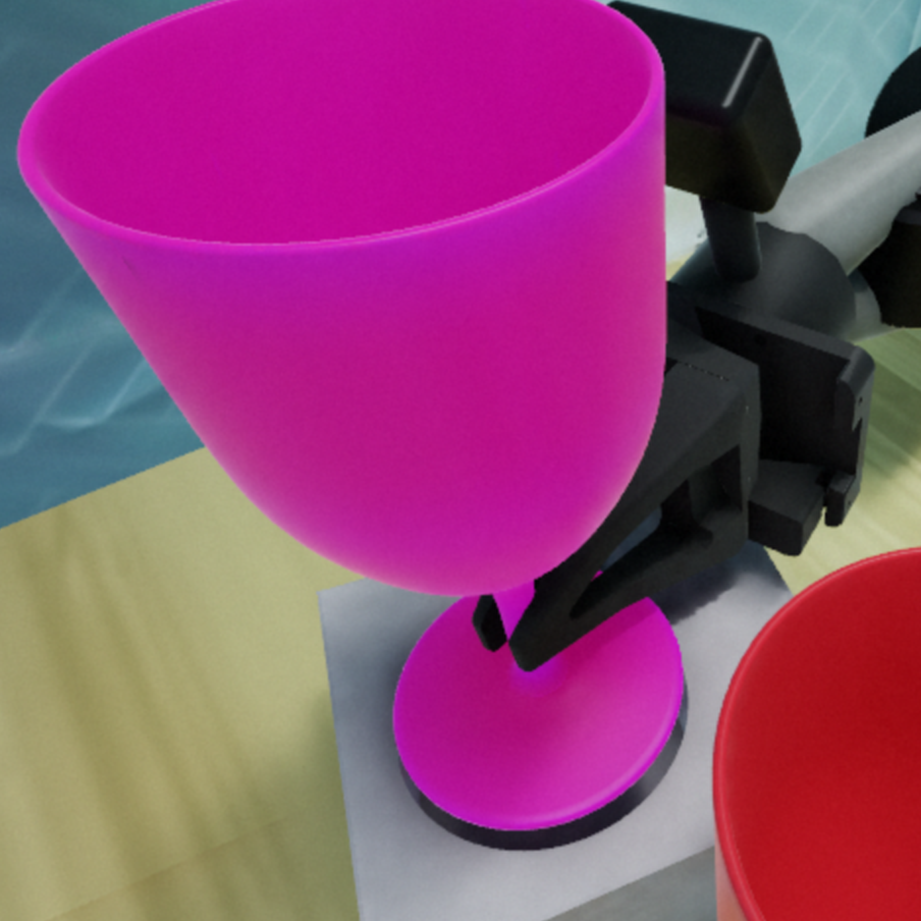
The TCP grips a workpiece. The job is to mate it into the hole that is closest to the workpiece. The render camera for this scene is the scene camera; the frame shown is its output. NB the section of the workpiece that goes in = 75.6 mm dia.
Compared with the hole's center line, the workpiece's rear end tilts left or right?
Left
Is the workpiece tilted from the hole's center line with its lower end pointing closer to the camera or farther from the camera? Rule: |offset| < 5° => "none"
none
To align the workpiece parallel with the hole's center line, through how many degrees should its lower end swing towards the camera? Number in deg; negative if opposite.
3
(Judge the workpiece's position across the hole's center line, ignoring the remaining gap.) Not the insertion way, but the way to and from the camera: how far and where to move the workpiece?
1.6 mm farther from the camera
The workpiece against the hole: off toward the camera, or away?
toward the camera
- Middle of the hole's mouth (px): (545, 705)
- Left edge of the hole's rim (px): (395, 744)
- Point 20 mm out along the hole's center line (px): (538, 664)
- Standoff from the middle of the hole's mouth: 12.2 mm
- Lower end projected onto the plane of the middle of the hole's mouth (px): (546, 710)
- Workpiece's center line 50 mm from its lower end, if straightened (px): (520, 566)
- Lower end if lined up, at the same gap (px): (541, 681)
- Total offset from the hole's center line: 1.6 mm
